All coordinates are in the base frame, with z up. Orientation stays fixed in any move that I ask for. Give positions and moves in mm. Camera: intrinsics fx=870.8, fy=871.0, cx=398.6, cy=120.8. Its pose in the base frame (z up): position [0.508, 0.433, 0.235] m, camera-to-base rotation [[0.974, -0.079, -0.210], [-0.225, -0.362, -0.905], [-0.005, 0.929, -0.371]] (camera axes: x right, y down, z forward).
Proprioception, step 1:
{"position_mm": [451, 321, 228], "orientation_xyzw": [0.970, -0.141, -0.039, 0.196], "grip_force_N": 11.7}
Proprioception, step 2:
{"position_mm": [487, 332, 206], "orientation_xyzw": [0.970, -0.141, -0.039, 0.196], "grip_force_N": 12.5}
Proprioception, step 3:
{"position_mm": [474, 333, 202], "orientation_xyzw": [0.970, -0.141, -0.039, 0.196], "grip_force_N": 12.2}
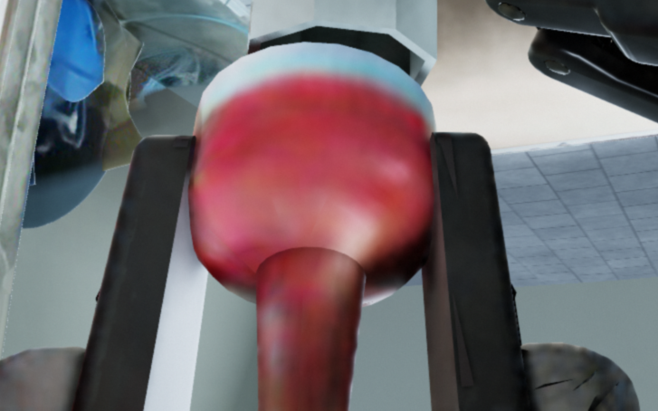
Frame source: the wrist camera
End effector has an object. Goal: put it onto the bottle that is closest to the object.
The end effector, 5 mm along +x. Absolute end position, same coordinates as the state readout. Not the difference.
[479, 333, 202]
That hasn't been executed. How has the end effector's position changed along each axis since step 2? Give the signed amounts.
[-13, 1, -4]
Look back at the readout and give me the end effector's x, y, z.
[474, 333, 202]
